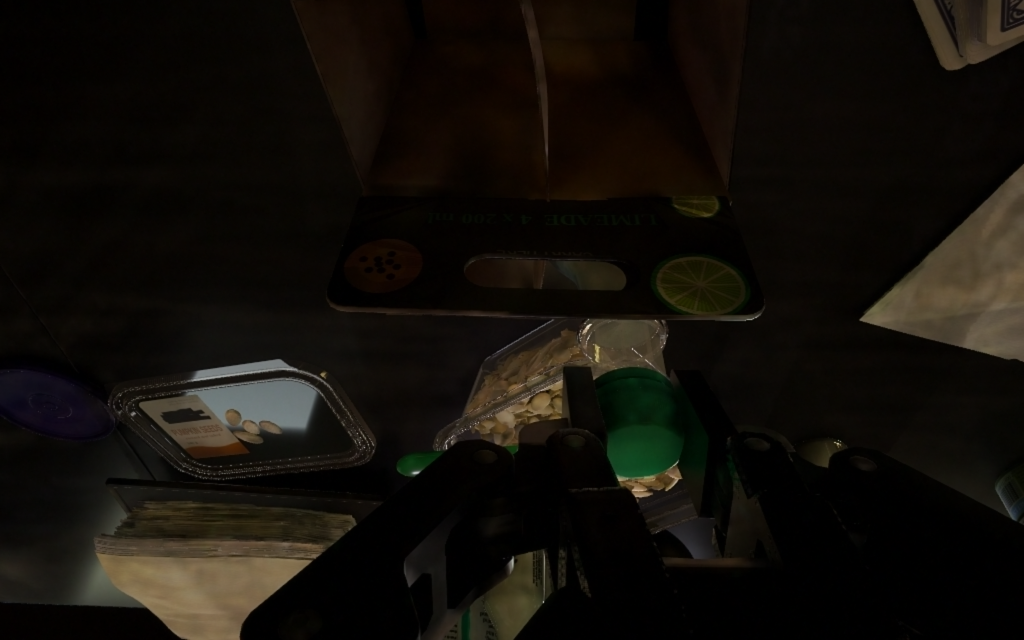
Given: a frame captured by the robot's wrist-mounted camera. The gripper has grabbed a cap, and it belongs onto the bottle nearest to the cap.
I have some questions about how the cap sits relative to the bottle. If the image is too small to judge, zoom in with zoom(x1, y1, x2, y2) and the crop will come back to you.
zoom(540, 330, 700, 490)
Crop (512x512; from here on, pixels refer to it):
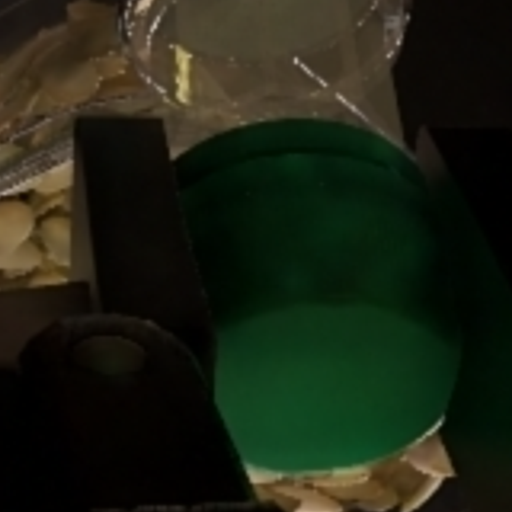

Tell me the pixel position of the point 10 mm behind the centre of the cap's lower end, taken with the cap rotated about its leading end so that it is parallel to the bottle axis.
[295, 314]

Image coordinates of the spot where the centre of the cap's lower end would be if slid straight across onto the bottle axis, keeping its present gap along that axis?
[286, 203]

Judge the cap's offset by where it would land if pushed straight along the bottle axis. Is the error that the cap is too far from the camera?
Yes

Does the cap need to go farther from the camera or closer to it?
Closer to the camera, by 1.9 mm.

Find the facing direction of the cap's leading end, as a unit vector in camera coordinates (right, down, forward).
[0.02, -0.67, 0.74]

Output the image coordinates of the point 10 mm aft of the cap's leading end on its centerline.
[297, 309]

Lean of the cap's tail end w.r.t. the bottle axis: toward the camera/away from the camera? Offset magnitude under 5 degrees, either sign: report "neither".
neither

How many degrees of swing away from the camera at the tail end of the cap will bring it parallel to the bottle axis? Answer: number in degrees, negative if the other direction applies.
3

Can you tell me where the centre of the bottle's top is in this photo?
[281, 162]

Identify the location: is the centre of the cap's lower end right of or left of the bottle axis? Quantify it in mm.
0.4 mm left

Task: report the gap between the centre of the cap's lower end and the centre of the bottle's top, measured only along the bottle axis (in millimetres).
4.5

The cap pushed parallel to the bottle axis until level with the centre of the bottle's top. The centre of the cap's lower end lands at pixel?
[277, 175]
